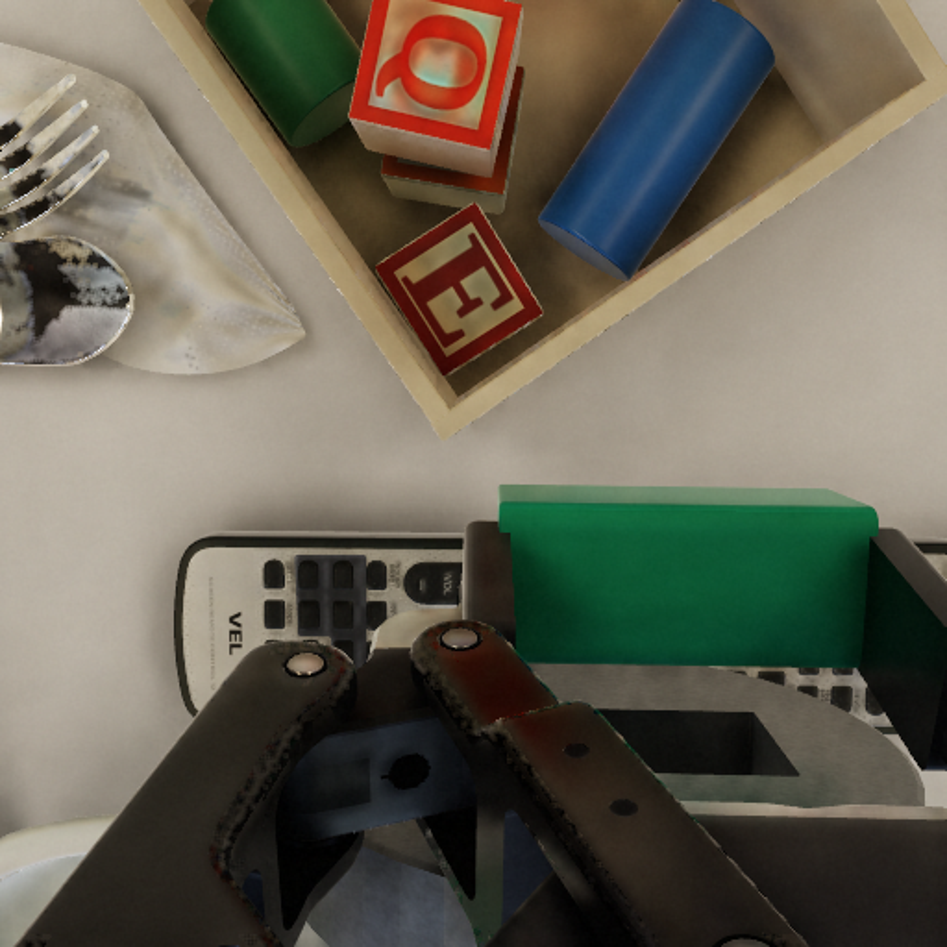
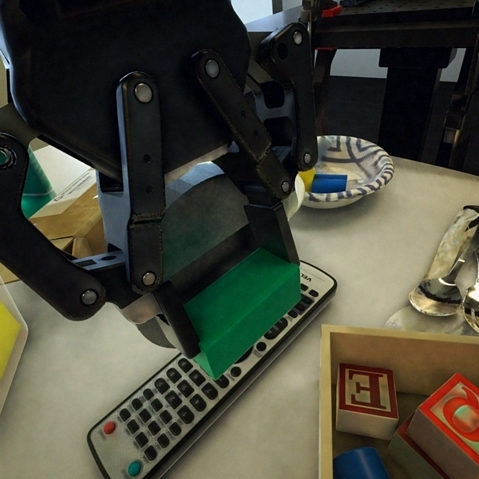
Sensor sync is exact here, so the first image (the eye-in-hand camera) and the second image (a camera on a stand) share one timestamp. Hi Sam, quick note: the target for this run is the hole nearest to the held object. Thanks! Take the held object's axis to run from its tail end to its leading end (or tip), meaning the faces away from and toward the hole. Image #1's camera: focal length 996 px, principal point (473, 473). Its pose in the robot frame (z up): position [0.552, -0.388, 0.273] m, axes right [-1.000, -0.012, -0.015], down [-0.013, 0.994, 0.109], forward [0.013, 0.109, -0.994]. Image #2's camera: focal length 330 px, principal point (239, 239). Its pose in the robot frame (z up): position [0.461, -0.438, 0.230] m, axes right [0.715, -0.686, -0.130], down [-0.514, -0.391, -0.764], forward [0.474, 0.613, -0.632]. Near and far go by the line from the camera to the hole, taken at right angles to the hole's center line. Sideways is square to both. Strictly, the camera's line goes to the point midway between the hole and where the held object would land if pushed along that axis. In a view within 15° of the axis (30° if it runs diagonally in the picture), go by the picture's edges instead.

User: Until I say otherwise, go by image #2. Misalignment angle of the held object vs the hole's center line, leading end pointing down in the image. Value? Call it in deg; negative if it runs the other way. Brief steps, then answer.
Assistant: Leading end at (222, 294)
20 mm back along its center line: (249, 314)
If it were straight, that would be at (249, 314)
The difference has a component of 0.3 px up in the image
At about 2.14 px/mm, that's 0.3 / 2.14 = 0.1 mm
Its tail end leans asin(0.1 / 20) = 0° that way
Final answer: 0
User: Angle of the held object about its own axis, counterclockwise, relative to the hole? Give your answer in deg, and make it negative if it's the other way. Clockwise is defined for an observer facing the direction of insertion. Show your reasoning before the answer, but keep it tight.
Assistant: Across its leading end, its midline runs from (174, 332) to (262, 262)
Matched to the hole, that would run from (174, 331) to (262, 262)
So it's rolled about 1° counterclockwise
Final answer: 1
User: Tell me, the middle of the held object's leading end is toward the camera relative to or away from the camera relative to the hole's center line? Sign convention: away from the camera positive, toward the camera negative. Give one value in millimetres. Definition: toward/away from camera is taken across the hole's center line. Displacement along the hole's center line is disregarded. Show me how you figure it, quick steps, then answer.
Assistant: Image #2: leading end at (222, 294), hole at (219, 266)
Image #1: leading end at (668, 646), hole at (593, 737)
Let g be the gap along the axis, d the offset away from image #2's camera, and s the offset downward in image #2
s ≈ 11.2 mm
In image #2 it looks 9.1 mm out along the axis: 0.78 g + 0.62 d - 0.02 s = 9.1
In image #1 it looks 12.7 mm across the axis (right is positive): -0.56 d + 0.83 s = 12.7
Solving: g = 16.8 mm, d = -6.1 mm
Final answer: -6.1
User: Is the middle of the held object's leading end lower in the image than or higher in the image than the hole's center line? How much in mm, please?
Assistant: lower, 11.2 mm
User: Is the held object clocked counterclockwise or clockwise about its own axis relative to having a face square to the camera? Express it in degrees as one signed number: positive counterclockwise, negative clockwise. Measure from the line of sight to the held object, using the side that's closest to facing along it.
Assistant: -25
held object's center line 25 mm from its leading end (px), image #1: (674, 504)
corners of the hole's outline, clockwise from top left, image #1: (418, 705), (753, 711), (801, 776), (404, 768)
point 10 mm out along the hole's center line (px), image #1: (594, 682)
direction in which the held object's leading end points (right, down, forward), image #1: [-0.01, 0.99, 0.12]
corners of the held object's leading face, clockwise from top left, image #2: (167, 315), (260, 244), (264, 277), (181, 347)
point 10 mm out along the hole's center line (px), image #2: (231, 274)
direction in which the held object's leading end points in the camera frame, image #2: [-0.69, -0.38, 0.62]
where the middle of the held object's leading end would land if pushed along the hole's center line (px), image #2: (202, 278)
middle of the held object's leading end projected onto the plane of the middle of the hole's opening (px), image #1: (665, 739)
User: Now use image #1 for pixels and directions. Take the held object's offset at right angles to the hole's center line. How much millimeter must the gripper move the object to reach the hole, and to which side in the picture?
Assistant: 12.6 mm to the left
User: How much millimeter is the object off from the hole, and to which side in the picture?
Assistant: 12.6 mm to the right
